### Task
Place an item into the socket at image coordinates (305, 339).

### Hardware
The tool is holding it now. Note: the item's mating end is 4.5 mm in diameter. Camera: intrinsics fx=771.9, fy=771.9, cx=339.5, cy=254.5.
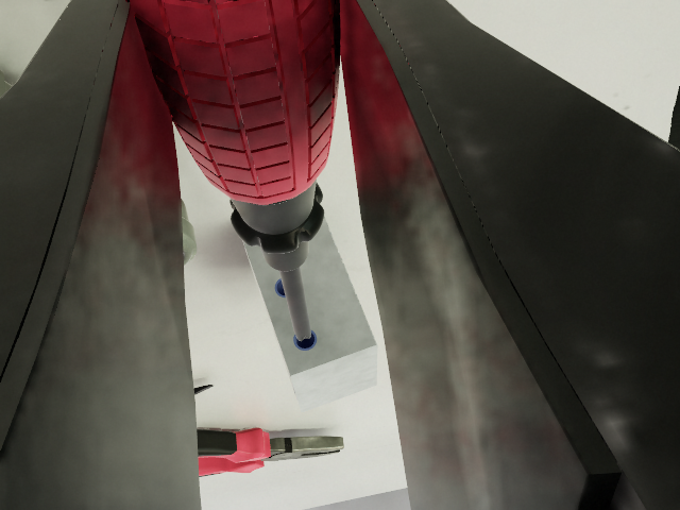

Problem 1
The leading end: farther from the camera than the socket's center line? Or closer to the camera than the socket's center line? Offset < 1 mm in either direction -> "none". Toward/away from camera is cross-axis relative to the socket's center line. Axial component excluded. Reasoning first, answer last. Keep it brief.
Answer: Leading end at (303, 336), socket at (305, 339)
Gap along the axis ≈ 27.7 mm
Pushed straight in, it lands at (310, 368)
Its miss has a component of 29.6 px closer to the camera
Scale that way ≈ 3.07 px/mm
Offset = 29.6 / 3.07 = 9.6 mm
So: closer
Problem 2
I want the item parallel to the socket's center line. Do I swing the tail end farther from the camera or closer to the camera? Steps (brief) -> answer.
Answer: Leading end at (303, 336)
50 mm back along its center line: (291, 277)
If it were straight, that would be at (286, 256)
The difference has a component of 21.6 px closer to the camera
At about 4.17 px/mm, that's 21.6 / 4.17 = 5.2 mm
Its tail end leans asin(5.2 / 50) = 6° that way, so its leading end points farther from the camera
So: farther
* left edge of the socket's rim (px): (295, 341)
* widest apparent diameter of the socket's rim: 19 px
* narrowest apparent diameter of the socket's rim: 18 px
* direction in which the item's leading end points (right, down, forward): [0.01, 0.35, 0.94]
